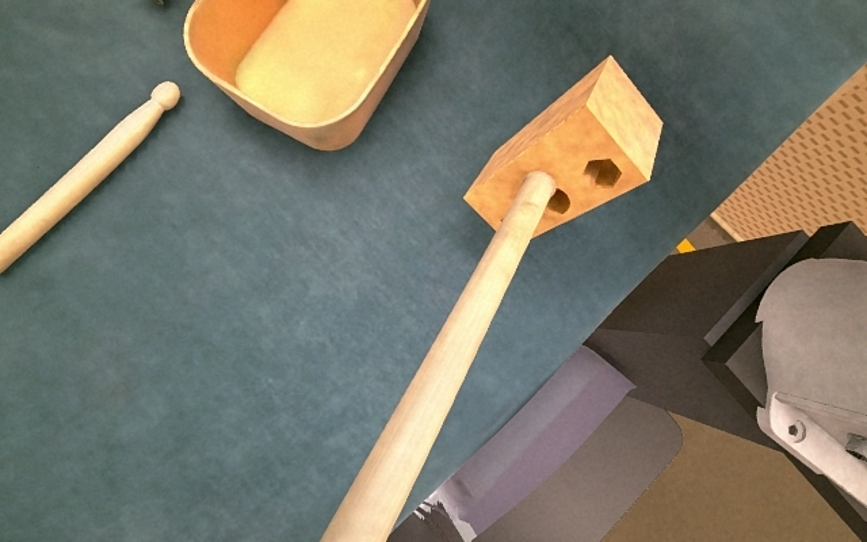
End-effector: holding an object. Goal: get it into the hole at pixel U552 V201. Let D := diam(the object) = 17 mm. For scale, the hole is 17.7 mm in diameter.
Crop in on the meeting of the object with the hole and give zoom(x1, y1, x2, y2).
zoom(460, 110, 640, 290)
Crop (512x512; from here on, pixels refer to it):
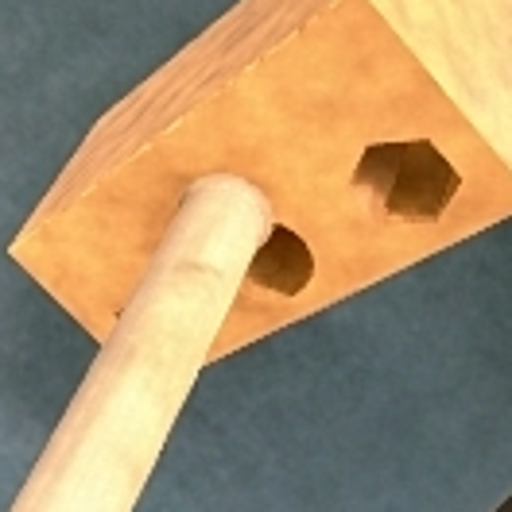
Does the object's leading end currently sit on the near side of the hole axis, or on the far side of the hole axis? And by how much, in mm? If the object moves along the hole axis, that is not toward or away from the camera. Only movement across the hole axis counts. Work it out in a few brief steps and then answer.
Leading end at [224, 215], hole at [263, 261]
Gap along the axis ≈ 1.8 mm
Pushed straight in, it lands at [227, 210]
Its miss has a component of 33.7 px to the near side
Scale that way ≈ 4.57 px/mm
Offset = 33.7 / 4.57 = 7.4 mm
=> 7.4 mm to the near side
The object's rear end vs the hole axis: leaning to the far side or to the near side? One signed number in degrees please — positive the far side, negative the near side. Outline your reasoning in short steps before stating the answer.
If it were straight, the object would be seen about 38° from end-on
It's seen about 38° from end-on
Its rear end leans 38 - 38 = 0°
=> 0
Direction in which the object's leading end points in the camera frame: [0.46, -0.70, 0.55]
